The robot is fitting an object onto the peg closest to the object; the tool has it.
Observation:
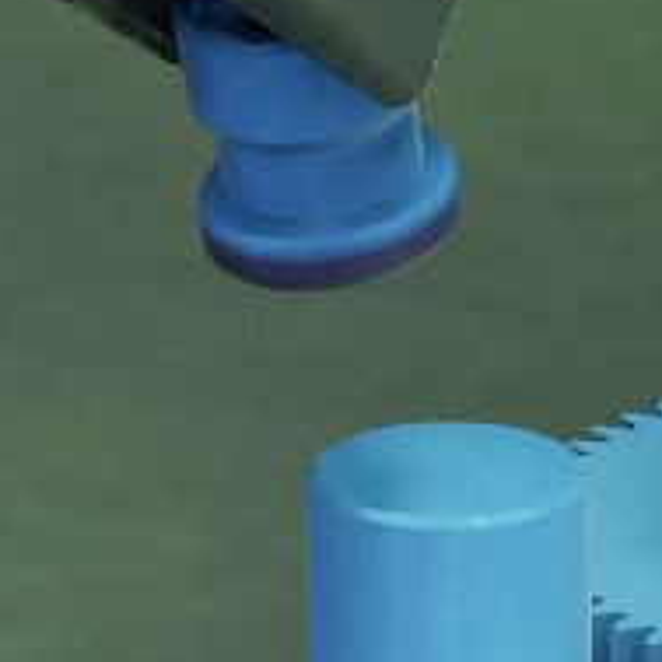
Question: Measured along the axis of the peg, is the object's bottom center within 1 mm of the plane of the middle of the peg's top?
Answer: no
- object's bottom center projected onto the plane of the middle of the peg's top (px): [335, 507]
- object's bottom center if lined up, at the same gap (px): [448, 191]
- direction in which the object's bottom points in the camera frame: [0.18, 0.87, 0.46]
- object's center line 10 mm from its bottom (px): [305, 69]
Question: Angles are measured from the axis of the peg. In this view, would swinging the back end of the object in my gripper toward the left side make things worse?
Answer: Yes
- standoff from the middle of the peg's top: 16.4 mm
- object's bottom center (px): [334, 228]
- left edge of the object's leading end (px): [204, 245]
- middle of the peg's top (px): [449, 468]
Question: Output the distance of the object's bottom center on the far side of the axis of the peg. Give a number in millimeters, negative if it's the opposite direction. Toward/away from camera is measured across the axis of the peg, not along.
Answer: -6.0
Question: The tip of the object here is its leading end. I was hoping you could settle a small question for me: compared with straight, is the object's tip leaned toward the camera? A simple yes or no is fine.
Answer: No
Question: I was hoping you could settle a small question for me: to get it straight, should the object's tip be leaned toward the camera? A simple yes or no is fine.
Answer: Yes
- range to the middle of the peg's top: 56.2 cm
